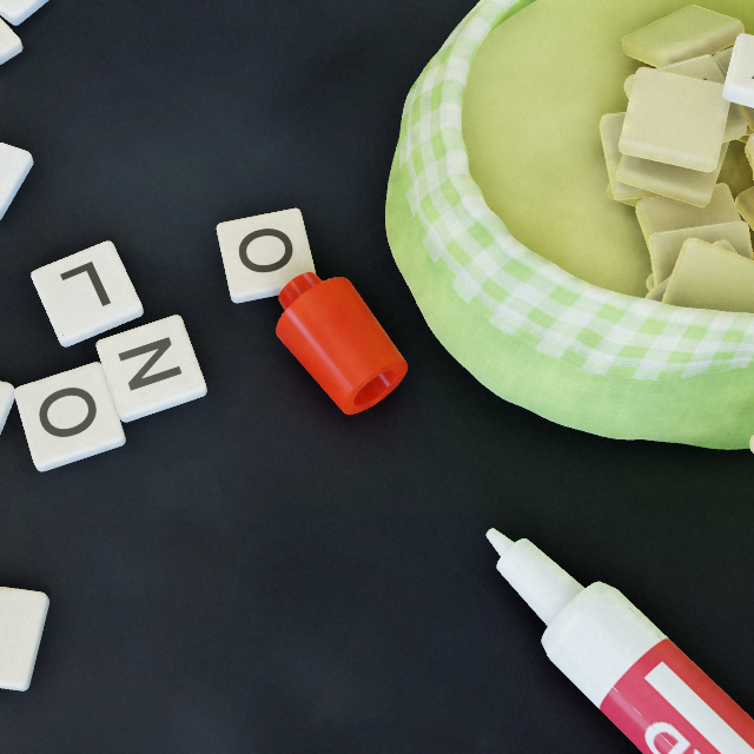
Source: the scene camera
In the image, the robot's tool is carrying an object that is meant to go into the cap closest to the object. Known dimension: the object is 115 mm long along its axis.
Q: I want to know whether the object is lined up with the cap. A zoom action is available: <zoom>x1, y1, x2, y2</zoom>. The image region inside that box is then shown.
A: <zoom>250, 260, 650, 660</zoom>
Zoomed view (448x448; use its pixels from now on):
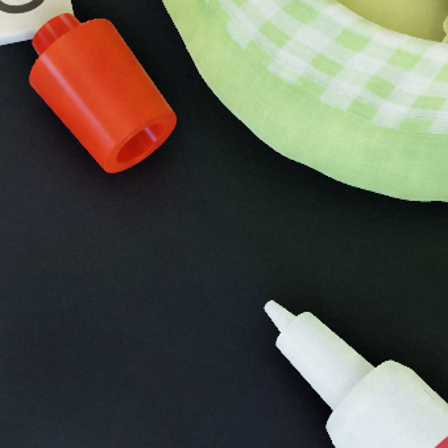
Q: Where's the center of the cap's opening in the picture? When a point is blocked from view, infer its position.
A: (140, 143)
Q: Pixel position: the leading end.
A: (267, 304)
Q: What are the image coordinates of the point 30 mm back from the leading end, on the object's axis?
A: (393, 428)
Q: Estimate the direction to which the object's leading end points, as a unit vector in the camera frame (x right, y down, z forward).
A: [-0.66, -0.63, 0.41]
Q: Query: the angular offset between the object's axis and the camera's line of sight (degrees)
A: 73 degrees
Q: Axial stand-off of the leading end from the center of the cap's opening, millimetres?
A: 36.9 mm
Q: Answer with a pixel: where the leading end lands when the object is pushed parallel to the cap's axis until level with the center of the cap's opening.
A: (142, 143)
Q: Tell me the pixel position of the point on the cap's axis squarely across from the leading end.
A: (265, 304)
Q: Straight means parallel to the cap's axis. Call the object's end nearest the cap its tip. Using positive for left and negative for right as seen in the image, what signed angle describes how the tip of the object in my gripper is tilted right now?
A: 7°
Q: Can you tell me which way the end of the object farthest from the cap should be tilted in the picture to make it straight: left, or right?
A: Left
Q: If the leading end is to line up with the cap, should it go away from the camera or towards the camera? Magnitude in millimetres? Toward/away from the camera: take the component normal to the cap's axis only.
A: towards, 0.7 mm
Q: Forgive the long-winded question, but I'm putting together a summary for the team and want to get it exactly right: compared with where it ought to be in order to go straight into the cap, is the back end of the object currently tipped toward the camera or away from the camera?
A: Toward
